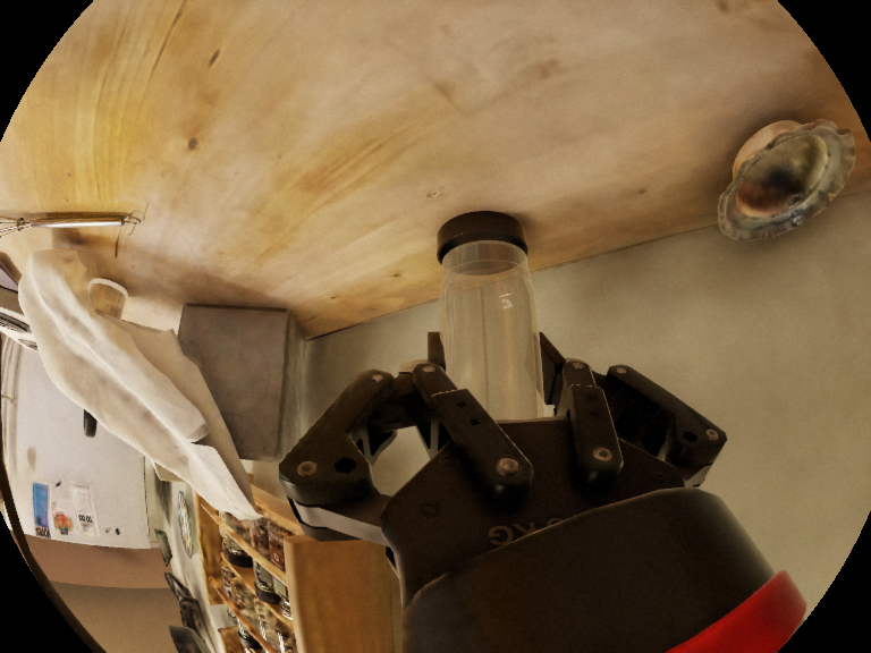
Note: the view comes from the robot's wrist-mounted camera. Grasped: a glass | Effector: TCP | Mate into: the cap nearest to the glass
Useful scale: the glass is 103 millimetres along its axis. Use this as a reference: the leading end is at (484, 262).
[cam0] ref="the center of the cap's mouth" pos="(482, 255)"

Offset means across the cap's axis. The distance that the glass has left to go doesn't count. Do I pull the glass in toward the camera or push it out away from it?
Push it out away from the camera, 6.1 mm.

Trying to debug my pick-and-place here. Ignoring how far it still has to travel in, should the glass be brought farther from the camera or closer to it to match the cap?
Farther

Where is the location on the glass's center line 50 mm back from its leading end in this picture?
(490, 356)

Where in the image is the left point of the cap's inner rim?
(439, 259)

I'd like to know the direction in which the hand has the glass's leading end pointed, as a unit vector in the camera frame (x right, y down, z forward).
[-0.01, -0.96, 0.30]

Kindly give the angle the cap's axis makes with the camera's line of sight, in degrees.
60°

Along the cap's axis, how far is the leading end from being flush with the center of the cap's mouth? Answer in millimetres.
7.7 mm

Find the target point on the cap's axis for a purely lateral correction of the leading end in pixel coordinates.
(483, 267)

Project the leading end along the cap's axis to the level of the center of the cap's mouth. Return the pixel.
(483, 250)
